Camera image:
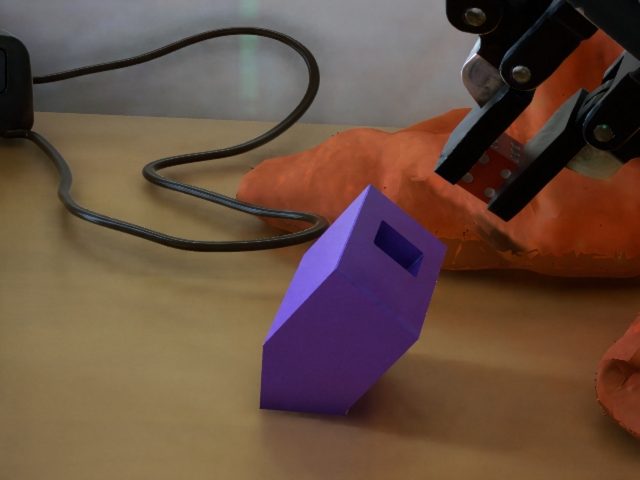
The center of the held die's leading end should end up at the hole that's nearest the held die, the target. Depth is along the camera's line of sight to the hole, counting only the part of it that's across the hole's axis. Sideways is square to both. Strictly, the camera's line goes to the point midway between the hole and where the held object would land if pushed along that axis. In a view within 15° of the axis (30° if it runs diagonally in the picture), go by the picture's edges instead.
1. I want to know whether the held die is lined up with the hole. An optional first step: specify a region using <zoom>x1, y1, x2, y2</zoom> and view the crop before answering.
<zoom>300, 60, 550, 310</zoom>
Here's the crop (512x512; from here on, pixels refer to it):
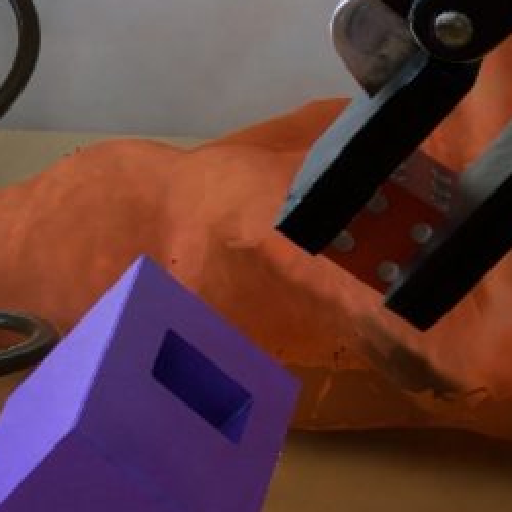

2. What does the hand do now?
Tilt the held die's back end 3° to the right and 2° away from the viewer, pivoting on its leading end. Roll it 7° clockwise, as seen from its back end. Shift the held die 2.0 mm to the left and 5.5 mm toward the viewer. Then slide it straight in.

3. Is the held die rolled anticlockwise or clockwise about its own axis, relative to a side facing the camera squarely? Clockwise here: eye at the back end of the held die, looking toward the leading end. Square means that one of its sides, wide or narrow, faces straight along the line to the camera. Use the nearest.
Anticlockwise

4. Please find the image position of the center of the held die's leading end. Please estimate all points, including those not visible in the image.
[353, 250]

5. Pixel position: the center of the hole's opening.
[202, 385]

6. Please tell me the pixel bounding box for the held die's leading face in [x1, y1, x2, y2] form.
[306, 194, 400, 306]

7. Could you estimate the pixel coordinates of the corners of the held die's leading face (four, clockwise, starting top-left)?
[312, 194], [400, 252], [396, 306], [306, 247]

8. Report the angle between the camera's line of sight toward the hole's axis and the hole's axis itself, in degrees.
65°

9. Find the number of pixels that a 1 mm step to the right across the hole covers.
7.4

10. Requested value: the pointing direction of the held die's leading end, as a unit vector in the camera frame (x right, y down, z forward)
[-0.55, 0.68, 0.48]

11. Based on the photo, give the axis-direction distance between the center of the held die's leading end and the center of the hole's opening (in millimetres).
27.4 mm

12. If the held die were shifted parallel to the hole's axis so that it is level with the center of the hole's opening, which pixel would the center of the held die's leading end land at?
[225, 383]

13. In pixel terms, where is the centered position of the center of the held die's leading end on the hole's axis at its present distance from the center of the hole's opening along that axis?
[332, 251]
